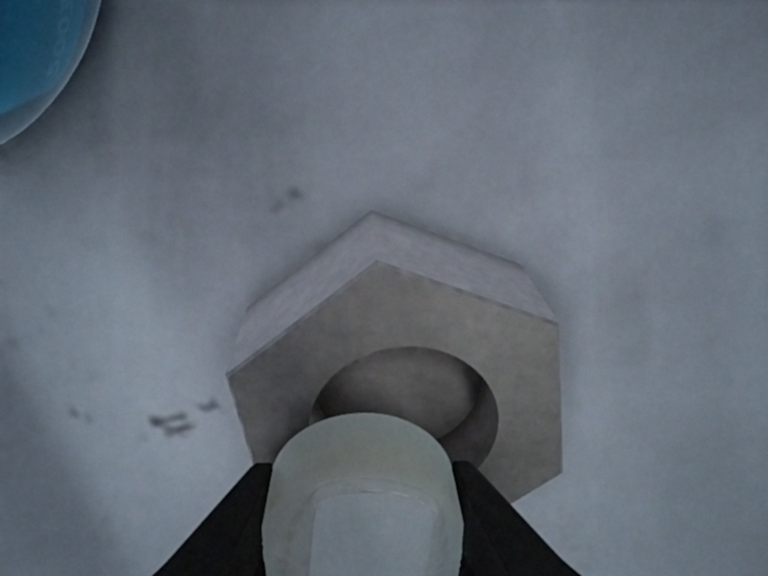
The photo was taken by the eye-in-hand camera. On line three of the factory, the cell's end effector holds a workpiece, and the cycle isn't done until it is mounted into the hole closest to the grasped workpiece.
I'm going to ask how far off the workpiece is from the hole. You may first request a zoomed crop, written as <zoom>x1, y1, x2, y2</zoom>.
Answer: <zoom>120, 166, 530, 576</zoom>
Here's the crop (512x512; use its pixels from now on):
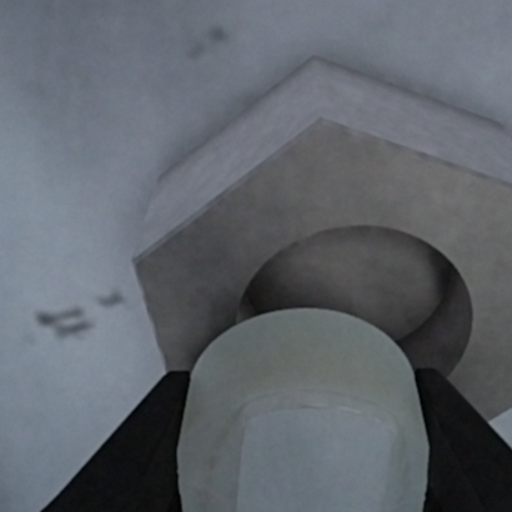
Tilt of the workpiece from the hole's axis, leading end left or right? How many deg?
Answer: right, 0.9 degrees
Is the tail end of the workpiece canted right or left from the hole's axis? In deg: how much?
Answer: left, 0.9 degrees
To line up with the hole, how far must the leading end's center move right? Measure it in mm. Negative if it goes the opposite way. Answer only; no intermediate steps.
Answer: 8.2
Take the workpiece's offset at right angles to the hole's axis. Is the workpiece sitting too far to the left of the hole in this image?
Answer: Yes
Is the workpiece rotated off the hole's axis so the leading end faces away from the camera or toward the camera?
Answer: toward
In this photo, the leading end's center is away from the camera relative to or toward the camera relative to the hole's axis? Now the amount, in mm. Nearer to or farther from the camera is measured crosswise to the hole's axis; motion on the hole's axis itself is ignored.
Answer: away, 7.4 mm
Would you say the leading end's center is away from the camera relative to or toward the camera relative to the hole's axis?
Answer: away
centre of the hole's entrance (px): (355, 327)
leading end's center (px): (302, 398)
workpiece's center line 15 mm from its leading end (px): (303, 490)
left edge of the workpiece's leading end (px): (188, 407)
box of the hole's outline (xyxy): [236, 225, 472, 417]
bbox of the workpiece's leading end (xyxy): [187, 307, 415, 478]
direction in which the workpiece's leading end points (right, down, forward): [-0.04, -0.45, 0.89]
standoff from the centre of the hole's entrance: 5.1 mm
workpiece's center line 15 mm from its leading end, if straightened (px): (305, 487)
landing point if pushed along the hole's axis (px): (301, 373)
